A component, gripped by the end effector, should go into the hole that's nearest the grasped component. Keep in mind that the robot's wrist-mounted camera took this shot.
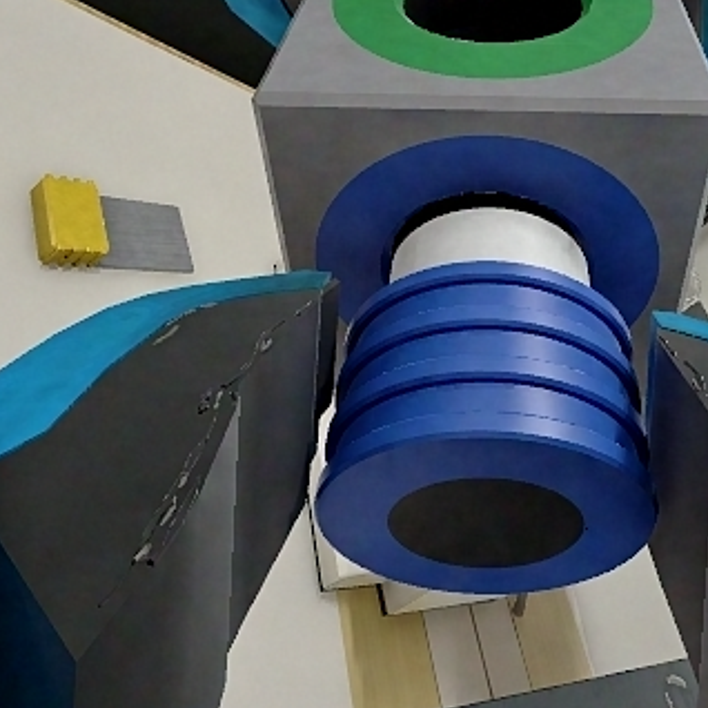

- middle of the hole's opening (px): (486, 271)
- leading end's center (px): (489, 272)
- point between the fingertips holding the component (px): (486, 403)
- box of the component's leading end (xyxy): [392, 203, 586, 332]
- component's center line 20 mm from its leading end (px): (487, 384)
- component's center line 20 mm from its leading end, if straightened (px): (487, 379)
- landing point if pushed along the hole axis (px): (489, 260)
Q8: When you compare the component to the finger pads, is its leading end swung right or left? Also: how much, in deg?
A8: left, 1 degree
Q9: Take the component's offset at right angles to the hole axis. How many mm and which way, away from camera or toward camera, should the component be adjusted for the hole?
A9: 3 mm away from the camera.
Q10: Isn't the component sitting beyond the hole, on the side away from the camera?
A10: No
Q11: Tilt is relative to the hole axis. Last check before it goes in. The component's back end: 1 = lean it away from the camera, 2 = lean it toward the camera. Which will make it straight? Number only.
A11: 2
